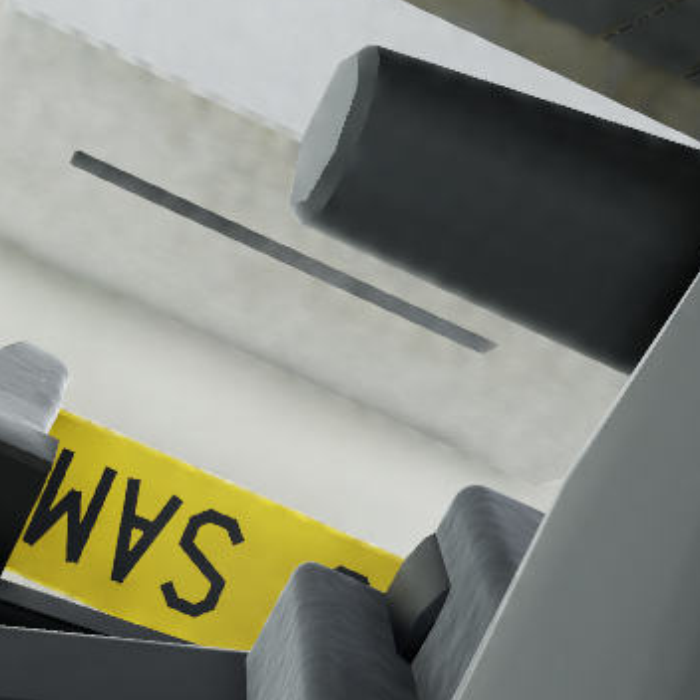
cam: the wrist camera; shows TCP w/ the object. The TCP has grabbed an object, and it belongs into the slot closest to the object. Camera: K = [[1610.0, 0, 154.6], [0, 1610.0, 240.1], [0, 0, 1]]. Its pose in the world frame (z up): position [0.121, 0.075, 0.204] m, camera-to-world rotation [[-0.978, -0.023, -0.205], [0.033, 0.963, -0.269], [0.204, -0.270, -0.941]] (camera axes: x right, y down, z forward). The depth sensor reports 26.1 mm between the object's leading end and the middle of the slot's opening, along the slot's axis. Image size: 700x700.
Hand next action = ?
Swing the object's back end 2.4° right and 16.1° to the near side, pivoting on its leading end. Shift the object 7.5 mm left and 0.6 mm to the far side. Then guide it straight in.
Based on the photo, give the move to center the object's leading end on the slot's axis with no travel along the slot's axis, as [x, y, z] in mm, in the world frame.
[6.6, -3.0, -2.0]
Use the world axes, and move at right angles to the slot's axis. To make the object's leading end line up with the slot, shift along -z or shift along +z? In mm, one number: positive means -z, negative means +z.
2.0
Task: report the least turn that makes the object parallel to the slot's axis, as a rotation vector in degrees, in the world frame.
[15, -7, -1]
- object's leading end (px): [265, 497]
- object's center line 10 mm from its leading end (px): [226, 587]
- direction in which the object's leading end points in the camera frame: [0.40, -0.91, 0.05]
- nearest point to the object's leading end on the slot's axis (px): [197, 472]
